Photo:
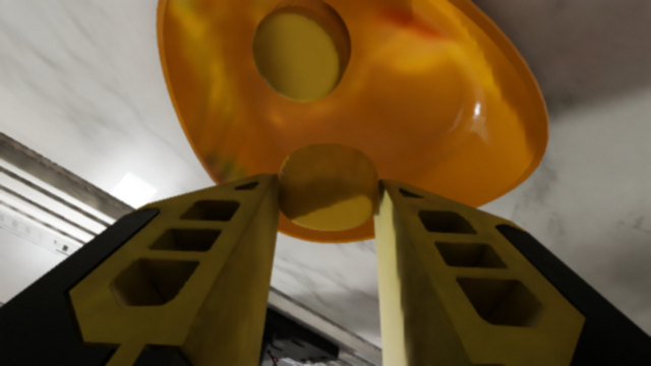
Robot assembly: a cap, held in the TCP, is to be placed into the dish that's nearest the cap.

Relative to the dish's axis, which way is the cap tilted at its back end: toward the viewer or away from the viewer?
away
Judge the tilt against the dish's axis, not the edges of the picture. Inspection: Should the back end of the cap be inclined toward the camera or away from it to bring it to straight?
The back end should be inclined 6° toward the camera.
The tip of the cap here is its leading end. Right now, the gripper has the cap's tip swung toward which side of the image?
Left
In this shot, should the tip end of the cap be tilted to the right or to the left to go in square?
It should be tilted to the right.
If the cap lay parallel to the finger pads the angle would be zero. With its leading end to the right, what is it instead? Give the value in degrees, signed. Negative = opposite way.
0
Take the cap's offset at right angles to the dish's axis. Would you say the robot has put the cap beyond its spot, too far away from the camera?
Yes
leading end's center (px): (328, 176)
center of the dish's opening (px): (331, 142)
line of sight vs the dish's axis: 39°
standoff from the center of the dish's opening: 6.0 mm
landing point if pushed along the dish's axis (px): (332, 163)
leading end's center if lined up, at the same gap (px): (327, 155)
